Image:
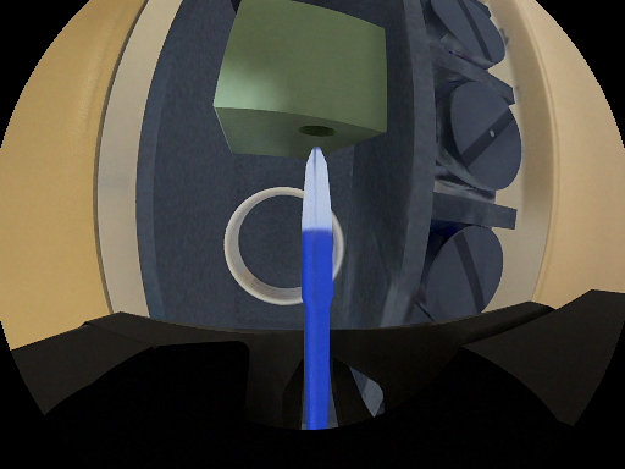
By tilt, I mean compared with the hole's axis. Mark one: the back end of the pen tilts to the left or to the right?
right
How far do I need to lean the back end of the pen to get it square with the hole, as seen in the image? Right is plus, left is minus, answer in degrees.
-4°
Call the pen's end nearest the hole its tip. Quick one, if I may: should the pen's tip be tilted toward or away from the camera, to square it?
Toward
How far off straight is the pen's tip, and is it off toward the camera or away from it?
17°, away from the camera
